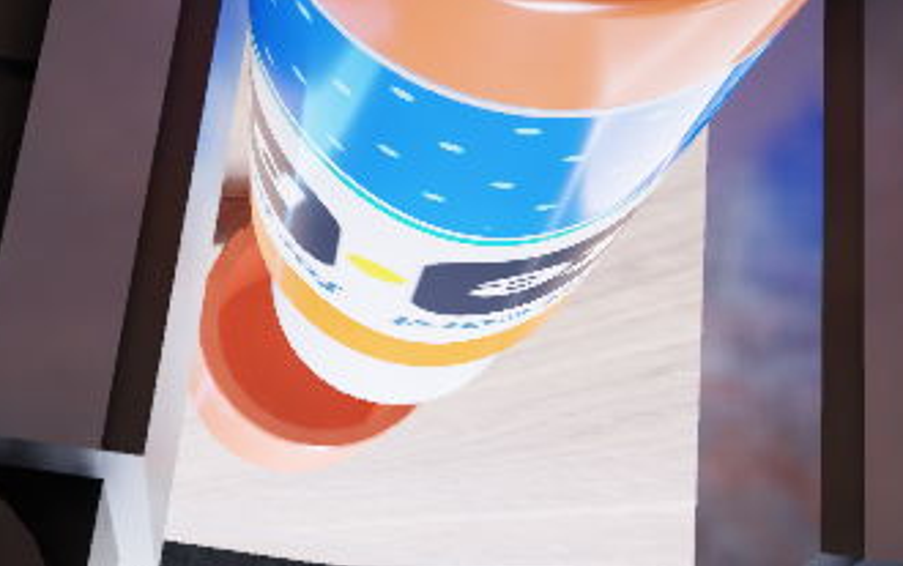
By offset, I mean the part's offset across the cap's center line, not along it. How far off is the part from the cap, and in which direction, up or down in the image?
1 mm down
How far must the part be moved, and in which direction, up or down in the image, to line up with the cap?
1 mm up
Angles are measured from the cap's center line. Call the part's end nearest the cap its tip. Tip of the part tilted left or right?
Right
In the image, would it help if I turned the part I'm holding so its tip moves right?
No
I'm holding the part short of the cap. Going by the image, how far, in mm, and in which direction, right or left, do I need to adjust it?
2 mm, left
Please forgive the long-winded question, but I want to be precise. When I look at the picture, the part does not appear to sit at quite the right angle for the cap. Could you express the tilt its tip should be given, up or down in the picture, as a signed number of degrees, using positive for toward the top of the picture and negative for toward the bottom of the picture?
+1.6°
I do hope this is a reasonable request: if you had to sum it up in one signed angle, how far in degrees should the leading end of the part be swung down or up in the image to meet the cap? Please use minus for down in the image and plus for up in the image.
+1.6°
